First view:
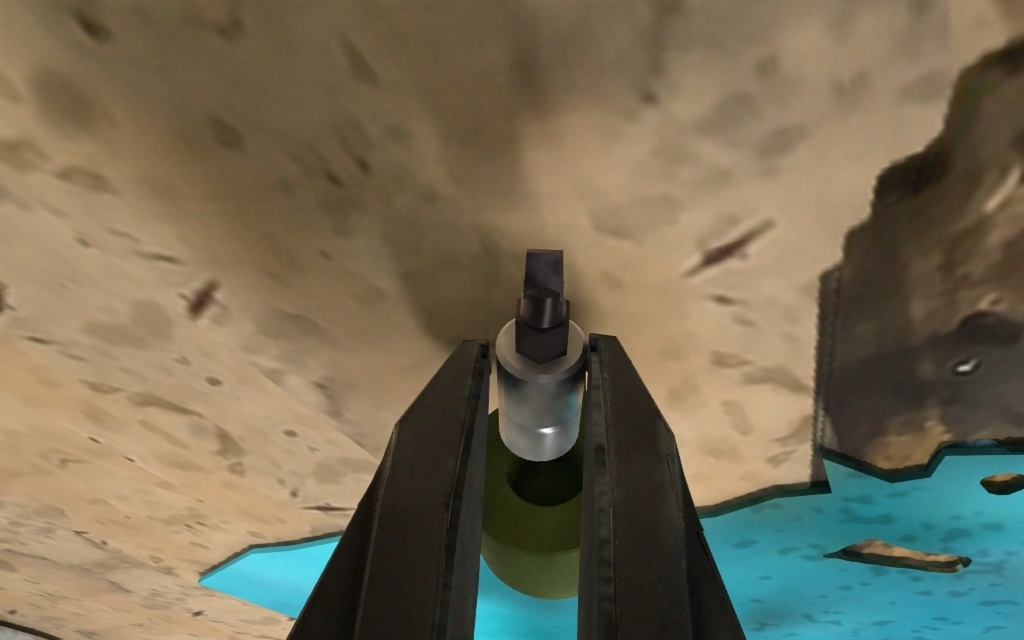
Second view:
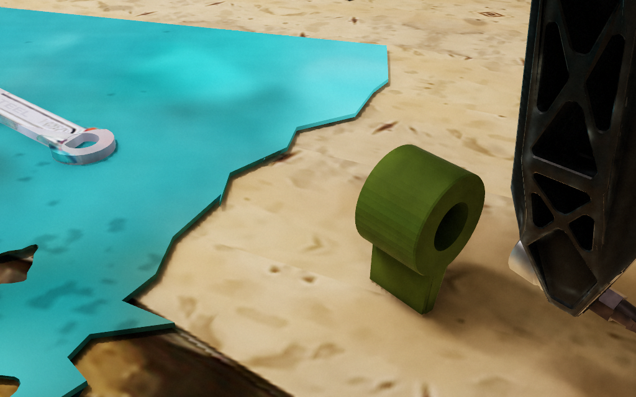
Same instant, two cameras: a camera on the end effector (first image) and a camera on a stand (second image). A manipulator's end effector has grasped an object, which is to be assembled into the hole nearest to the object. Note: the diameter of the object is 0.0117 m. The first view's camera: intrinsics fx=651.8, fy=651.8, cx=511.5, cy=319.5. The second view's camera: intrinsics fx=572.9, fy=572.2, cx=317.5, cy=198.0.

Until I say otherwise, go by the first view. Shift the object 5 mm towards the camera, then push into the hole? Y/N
No. That move goes the wrong way. Swing the object's back end 4.5 degrees left, pivoting on its leading end. Move the object 5 mm away from the camera. Then guide it straight in.
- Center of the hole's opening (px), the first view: (547, 465)
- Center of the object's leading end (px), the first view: (538, 428)
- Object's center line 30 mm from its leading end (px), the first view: (543, 283)
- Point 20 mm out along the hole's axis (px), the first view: (540, 402)
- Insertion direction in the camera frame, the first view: [0.09, 0.65, 0.75]
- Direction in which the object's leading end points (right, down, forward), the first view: [0.01, 0.67, 0.74]
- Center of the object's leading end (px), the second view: (522, 248)
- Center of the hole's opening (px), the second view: (451, 226)
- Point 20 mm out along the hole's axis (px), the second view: (515, 262)
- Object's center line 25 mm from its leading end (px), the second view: (615, 307)
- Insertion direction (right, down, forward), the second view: [-0.68, -0.43, 0.60]
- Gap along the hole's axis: 21 mm
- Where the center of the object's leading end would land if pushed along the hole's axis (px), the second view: (454, 212)
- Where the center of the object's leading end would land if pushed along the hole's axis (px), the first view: (546, 492)
